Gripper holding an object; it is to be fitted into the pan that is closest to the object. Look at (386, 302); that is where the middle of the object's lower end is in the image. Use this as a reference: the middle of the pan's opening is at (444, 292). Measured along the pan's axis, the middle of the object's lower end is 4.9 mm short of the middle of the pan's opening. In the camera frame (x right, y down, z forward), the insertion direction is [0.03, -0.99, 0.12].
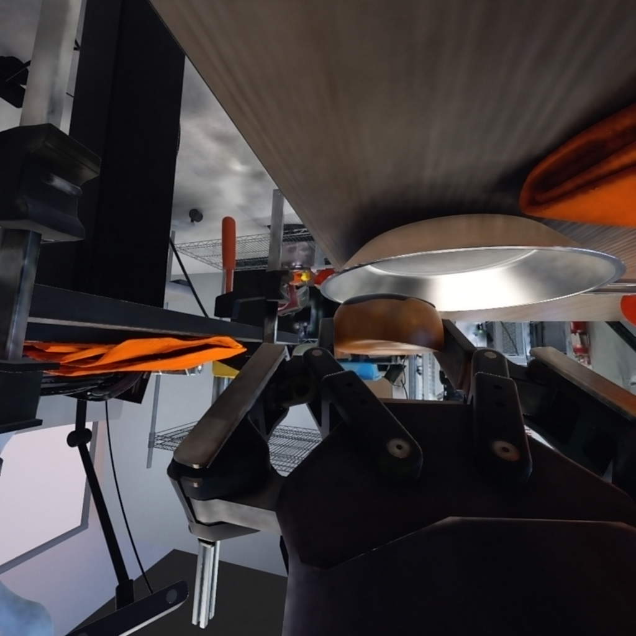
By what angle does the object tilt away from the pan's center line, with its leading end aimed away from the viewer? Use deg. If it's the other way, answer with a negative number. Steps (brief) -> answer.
If it were straight, the object would be seen about 80° from end-on
It's seen about 75° from end-on
Its back end leans 80 - 75 = 5° toward the viewer, so its leading end points away from the viewer
=> 5

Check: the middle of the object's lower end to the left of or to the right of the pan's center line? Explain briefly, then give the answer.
Leading end at (386, 302), pan at (444, 292)
Gap along the axis ≈ 4.9 mm
Pushed straight in, it lands at (386, 293)
Its miss has a component of 57.8 px to the left
Scale that way ≈ 1.88 px/mm
Offset = 57.8 / 1.88 = 30.7 mm
=> Left

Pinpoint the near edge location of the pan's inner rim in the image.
(462, 251)

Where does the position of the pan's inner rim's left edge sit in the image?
(329, 296)

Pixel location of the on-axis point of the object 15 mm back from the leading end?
(386, 328)

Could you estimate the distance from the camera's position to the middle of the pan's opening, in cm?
17.2 cm

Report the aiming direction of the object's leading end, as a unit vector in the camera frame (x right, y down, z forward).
[0.06, -0.98, 0.19]
